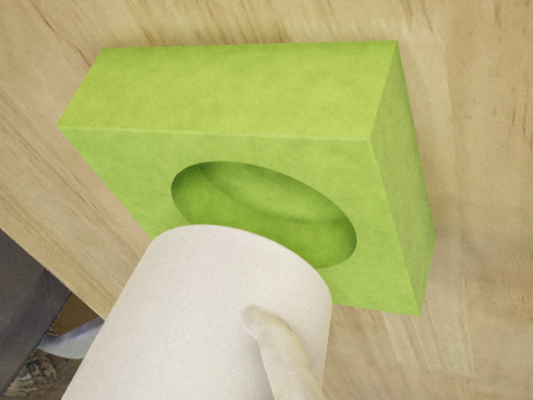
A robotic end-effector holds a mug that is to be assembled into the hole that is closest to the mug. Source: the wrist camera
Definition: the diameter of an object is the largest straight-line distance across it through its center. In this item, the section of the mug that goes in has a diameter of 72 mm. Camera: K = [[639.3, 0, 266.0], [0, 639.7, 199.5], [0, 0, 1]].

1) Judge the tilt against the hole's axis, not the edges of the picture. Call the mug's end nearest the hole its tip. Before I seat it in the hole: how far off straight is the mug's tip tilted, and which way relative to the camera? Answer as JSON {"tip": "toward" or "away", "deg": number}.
{"tip": "away", "deg": 8}
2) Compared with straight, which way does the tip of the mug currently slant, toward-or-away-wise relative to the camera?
Away from the camera
